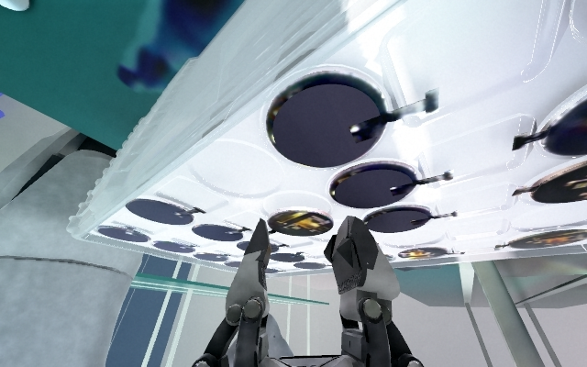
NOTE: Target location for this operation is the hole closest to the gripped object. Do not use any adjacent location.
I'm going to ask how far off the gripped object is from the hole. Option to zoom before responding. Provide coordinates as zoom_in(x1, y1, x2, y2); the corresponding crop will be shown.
zoom_in(230, 140, 370, 280)
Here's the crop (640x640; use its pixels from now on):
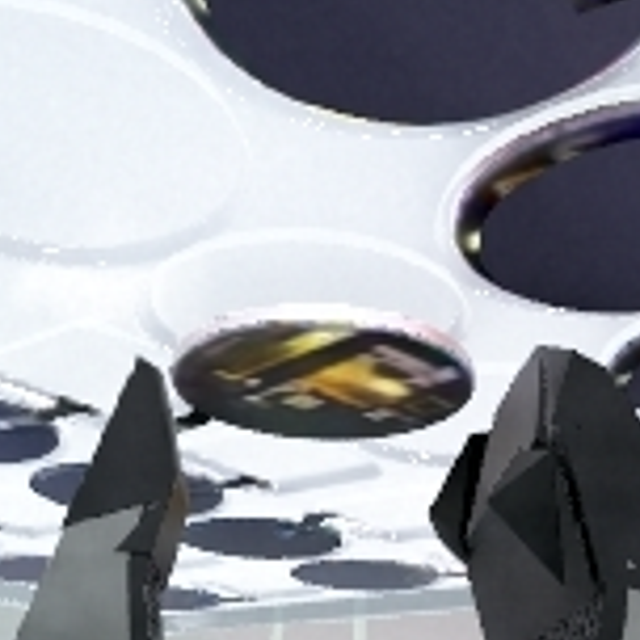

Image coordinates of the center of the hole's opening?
[303, 326]

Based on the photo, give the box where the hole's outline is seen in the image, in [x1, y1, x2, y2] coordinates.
[140, 242, 469, 388]

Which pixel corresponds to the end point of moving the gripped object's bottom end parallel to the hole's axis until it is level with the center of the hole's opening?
[322, 342]

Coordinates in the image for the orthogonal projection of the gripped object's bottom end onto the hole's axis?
[302, 355]

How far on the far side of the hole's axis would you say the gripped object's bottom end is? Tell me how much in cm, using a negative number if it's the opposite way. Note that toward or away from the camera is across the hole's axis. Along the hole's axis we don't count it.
0.56

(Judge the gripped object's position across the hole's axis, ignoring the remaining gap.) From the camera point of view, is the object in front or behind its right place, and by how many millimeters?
Behind, 5.6 mm

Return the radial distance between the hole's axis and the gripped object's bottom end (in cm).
0.64
